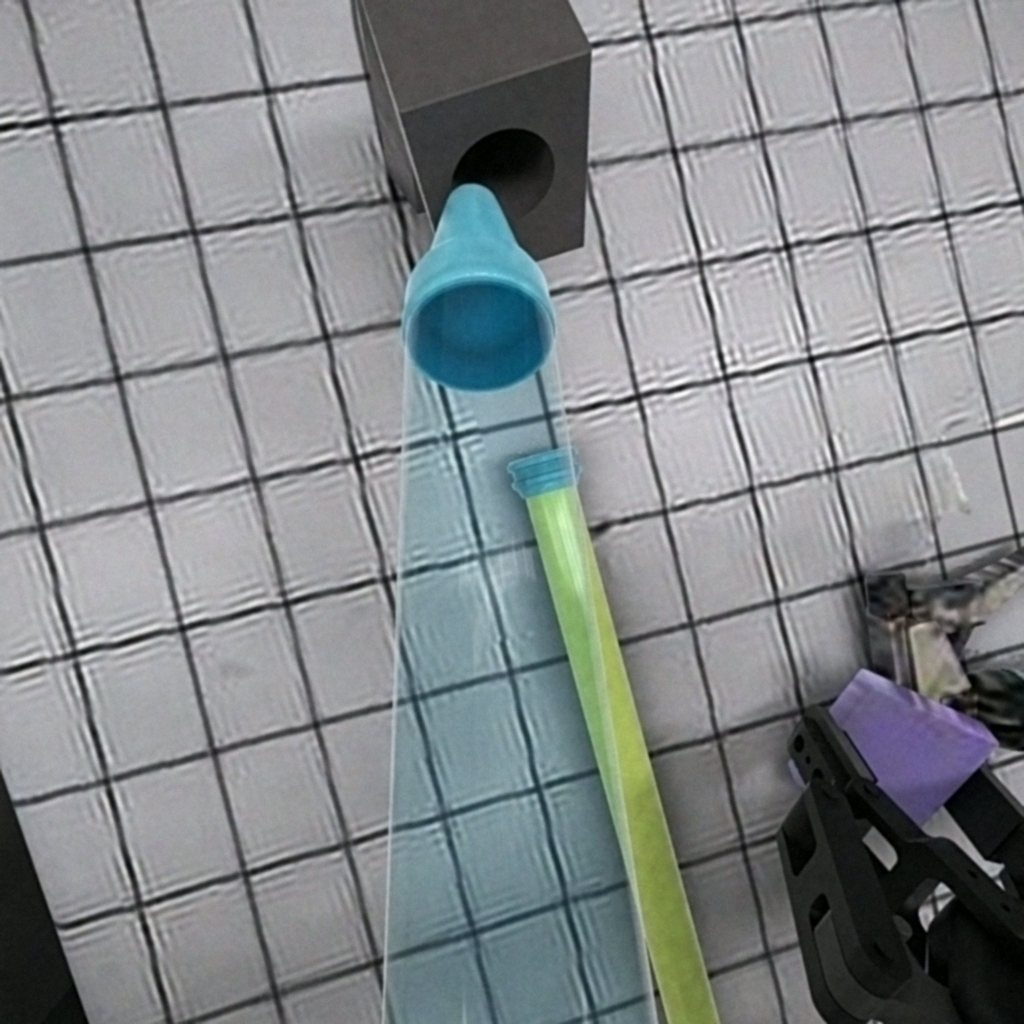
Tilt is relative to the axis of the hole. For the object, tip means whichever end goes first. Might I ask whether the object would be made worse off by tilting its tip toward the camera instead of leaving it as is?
No
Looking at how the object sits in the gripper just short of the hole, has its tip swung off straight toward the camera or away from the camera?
Its tip has swung 14° away from the camera.
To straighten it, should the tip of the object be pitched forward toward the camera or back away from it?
The tip should be pitched forward toward the camera.
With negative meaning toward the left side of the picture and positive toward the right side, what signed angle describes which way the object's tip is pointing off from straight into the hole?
+9°
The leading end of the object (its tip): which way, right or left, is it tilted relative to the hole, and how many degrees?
Right, 9°
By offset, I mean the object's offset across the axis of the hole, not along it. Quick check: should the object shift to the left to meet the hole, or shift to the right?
It should shift to the right.
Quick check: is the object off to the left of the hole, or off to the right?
It's off to the left.
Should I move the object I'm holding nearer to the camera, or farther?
I should move it farther.
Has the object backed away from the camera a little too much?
No
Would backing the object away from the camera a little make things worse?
No
